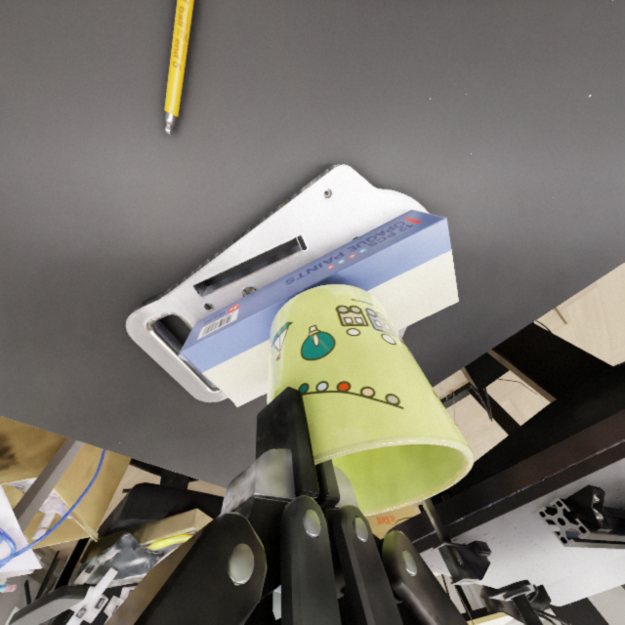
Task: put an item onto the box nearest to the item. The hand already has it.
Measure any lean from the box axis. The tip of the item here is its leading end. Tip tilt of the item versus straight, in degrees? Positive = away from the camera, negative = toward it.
-7°
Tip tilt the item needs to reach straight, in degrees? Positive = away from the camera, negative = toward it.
+7°
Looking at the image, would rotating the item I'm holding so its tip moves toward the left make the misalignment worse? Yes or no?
No
